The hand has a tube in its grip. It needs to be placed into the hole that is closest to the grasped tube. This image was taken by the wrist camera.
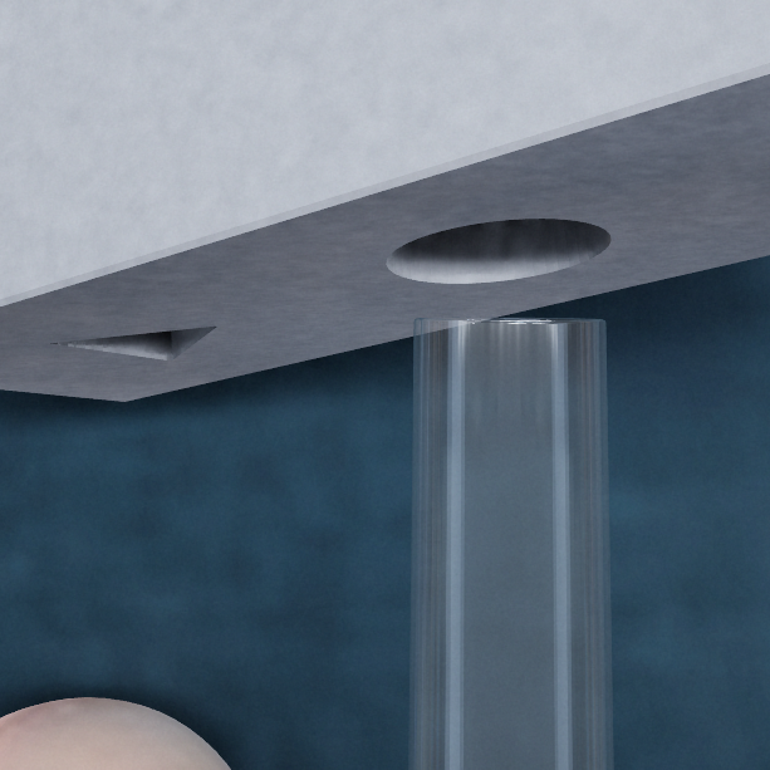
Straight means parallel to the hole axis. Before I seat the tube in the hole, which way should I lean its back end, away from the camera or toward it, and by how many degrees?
Toward the camera, by 11 degrees.

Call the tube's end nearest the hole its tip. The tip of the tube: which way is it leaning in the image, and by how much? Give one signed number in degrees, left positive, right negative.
-7°
